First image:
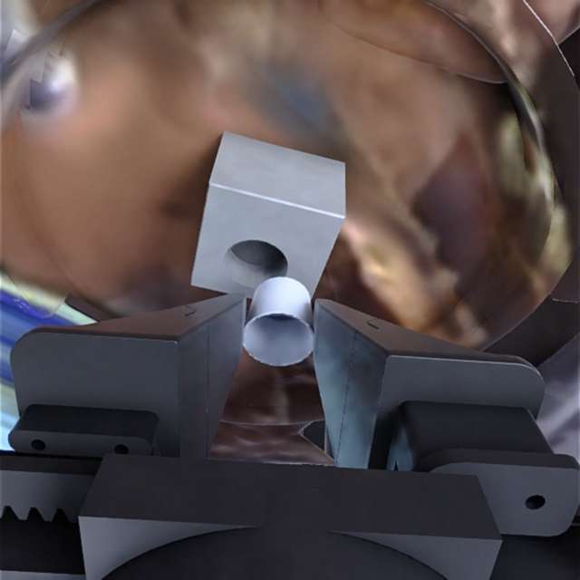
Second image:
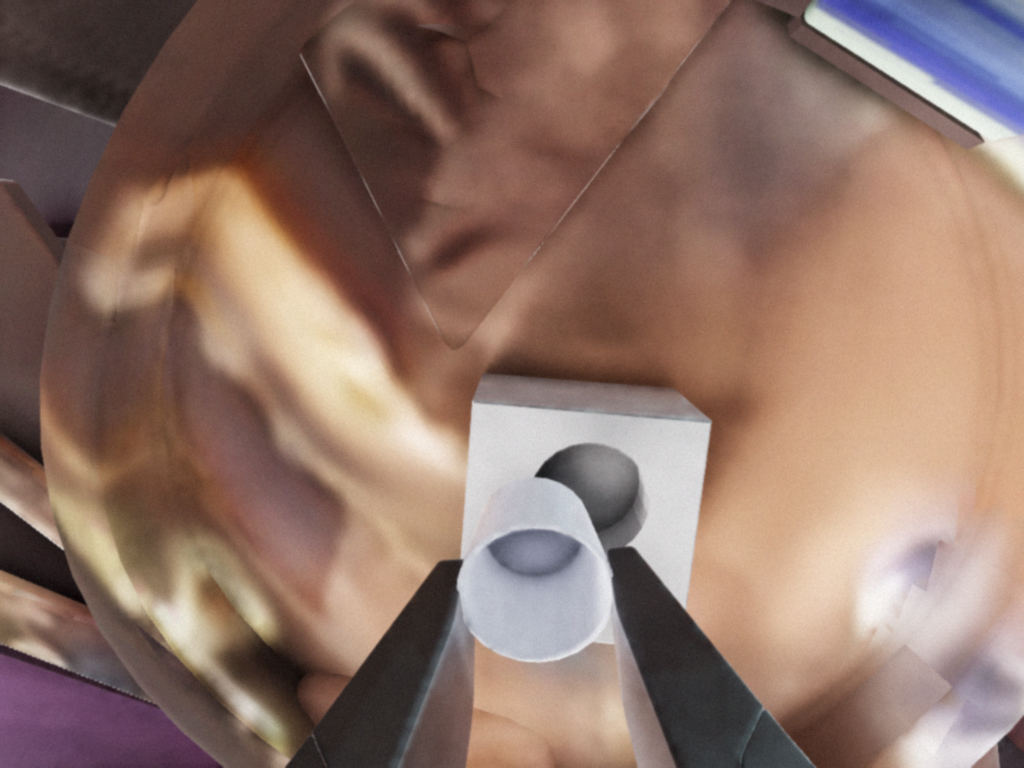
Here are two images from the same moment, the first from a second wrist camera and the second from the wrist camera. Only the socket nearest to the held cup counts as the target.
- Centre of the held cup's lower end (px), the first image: (282, 298)
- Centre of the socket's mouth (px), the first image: (255, 265)
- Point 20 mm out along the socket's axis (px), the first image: (248, 308)
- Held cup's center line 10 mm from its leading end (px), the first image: (280, 319)
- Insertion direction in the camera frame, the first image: [0.06, -0.70, 0.71]
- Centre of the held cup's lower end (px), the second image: (534, 527)
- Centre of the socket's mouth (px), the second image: (589, 501)
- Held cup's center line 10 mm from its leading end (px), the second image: (534, 559)
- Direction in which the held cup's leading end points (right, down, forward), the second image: [0.02, -0.28, 0.96]
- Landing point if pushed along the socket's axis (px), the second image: (533, 499)
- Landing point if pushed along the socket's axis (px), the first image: (285, 270)

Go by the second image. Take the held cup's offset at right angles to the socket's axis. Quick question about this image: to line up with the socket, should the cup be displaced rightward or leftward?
It should be displaced rightward.

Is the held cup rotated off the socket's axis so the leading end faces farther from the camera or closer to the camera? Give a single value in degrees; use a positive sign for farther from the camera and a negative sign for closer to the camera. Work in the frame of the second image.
-7
